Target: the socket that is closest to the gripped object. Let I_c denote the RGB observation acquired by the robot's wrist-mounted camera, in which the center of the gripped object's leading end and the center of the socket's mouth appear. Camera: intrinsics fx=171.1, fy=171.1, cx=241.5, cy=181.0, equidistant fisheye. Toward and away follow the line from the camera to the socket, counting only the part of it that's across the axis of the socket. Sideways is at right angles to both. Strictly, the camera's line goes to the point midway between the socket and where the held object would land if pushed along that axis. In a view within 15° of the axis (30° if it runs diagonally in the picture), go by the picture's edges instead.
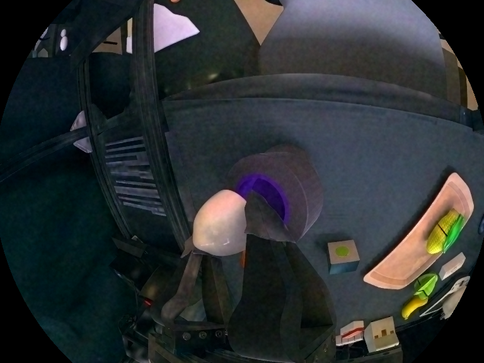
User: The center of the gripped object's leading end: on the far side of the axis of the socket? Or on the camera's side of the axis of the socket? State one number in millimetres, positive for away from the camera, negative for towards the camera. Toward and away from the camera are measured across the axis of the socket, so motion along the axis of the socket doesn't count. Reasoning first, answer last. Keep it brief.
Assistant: Leading end at (236, 217), socket at (258, 206)
Gap along the axis ≈ 18.3 mm
Pushed straight in, it lands at (254, 209)
Its miss has a component of 5.0 px away from the camera
Scale that way ≈ 1.08 px/mm
Offset = 5.0 / 1.08 = 4.6 mm
So: 4.6

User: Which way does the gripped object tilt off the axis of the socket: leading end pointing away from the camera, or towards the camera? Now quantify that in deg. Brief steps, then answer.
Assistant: Leading end at (236, 217)
30 mm back along its center line: (197, 242)
If it were straight, that would be at (196, 236)
The difference has a component of 3.4 px away from the camera
At about 0.81 px/mm, that's 3.4 / 0.81 = 4.2 mm
Its rear end leans asin(4.2 / 30) = 8° that way, so its leading end points towards the camera
So: 8 deg towards

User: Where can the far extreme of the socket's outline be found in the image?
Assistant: (240, 215)

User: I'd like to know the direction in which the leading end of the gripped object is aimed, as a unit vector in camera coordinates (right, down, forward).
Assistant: [0.69, -0.34, 0.64]
